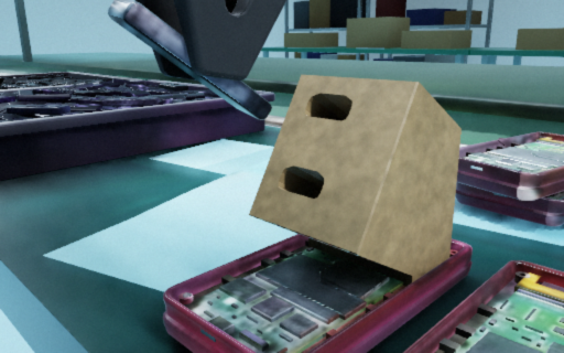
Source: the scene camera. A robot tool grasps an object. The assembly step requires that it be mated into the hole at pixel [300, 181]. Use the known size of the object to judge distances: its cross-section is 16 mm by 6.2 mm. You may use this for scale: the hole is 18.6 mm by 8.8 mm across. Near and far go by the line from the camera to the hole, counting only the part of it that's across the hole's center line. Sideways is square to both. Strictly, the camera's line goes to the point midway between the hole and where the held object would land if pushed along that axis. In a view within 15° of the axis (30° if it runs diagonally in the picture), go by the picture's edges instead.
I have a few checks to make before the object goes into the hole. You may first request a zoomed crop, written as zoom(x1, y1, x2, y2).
zoom(70, 0, 420, 350)
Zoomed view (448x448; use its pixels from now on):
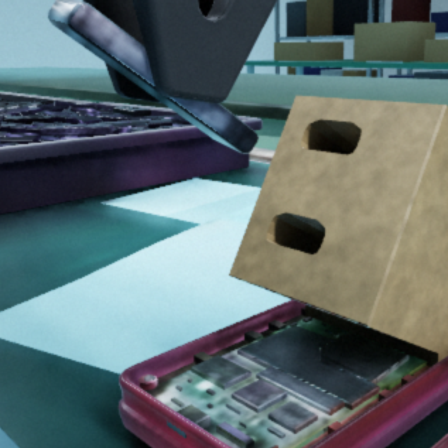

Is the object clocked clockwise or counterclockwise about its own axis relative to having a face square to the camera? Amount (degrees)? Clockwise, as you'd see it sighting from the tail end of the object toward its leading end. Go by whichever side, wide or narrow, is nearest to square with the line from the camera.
Counterclockwise, 6°

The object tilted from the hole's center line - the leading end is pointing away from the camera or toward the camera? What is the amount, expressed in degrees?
Toward, 8°

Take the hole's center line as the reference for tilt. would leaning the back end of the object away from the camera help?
no

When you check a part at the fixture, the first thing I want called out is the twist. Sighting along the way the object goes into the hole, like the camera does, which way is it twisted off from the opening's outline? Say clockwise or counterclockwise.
clockwise

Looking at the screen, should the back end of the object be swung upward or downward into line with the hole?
downward

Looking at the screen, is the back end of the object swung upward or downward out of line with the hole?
upward

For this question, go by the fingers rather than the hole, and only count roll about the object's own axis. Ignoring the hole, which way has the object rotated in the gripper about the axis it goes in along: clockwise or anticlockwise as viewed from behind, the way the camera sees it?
clockwise

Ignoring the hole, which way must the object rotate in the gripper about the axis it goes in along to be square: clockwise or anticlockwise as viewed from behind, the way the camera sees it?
anticlockwise

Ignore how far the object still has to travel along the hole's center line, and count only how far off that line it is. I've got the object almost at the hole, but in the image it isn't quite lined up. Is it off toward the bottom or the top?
top

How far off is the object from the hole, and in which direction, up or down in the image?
12.5 mm up
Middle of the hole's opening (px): [295, 232]
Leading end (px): [238, 139]
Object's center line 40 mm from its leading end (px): [89, 29]
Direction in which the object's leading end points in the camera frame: [0.66, 0.42, 0.63]
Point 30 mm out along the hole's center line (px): [215, 190]

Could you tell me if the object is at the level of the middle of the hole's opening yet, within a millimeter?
No
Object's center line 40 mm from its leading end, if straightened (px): [92, 47]
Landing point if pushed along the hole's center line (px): [310, 184]
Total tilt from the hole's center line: 9°
